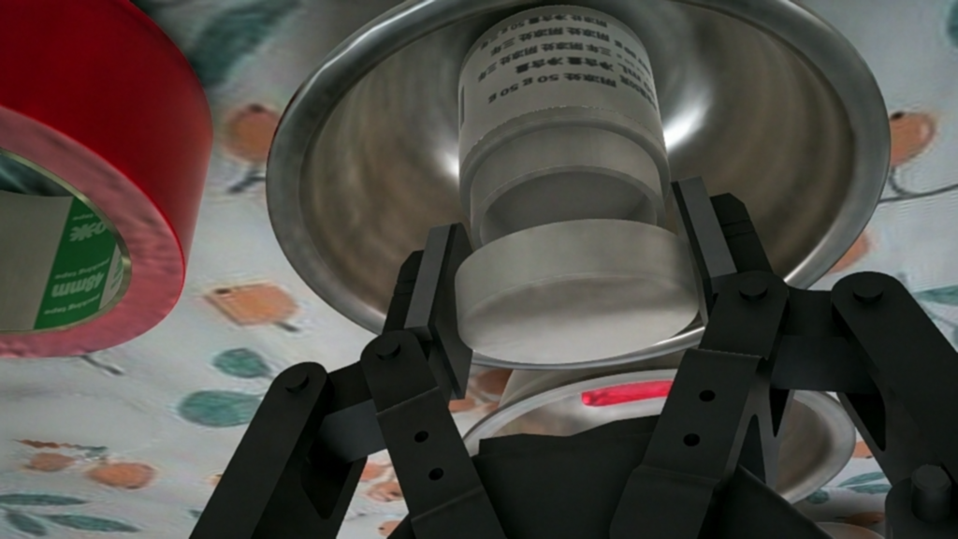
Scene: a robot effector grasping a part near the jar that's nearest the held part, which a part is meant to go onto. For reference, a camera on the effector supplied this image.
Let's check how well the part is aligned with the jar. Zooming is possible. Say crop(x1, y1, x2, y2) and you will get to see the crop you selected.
crop(350, 60, 740, 450)
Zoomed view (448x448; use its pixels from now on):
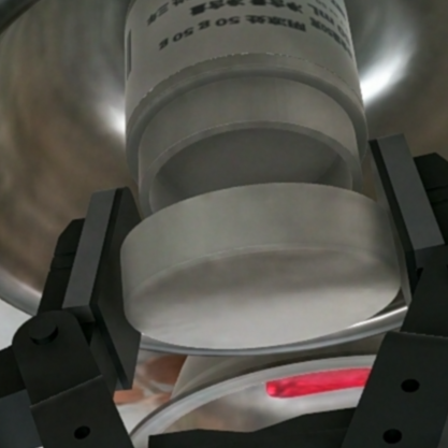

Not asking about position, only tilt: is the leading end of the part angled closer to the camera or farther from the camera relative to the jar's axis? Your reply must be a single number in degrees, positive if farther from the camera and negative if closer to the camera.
-12

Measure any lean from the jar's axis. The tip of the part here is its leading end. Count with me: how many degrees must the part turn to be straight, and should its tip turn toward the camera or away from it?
12 degrees, away from the camera.

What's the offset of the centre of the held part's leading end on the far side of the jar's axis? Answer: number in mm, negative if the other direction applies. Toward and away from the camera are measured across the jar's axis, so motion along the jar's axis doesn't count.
3.0

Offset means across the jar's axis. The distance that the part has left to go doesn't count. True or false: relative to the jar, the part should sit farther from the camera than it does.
False
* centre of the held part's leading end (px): (254, 244)
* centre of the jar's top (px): (250, 196)
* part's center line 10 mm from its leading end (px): (260, 293)
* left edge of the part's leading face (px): (121, 260)
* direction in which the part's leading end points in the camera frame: [-0.07, -0.91, 0.41]
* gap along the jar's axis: 9.2 mm
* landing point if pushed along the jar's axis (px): (250, 206)
